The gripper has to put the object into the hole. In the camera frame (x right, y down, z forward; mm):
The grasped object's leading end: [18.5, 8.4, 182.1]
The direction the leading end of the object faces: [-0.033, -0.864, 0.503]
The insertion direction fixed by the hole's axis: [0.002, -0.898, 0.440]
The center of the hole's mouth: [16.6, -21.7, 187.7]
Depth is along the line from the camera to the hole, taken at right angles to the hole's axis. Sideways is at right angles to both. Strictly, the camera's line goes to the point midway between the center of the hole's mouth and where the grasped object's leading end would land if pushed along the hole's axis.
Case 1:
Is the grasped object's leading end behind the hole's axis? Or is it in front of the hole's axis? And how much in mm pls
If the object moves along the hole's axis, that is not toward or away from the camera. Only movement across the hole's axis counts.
8.3 mm behind

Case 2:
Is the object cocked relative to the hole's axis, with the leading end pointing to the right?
No

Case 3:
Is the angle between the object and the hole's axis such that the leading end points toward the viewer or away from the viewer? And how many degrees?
3.9 degrees away

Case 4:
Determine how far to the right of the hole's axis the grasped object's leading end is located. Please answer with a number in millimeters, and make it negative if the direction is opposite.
1.0
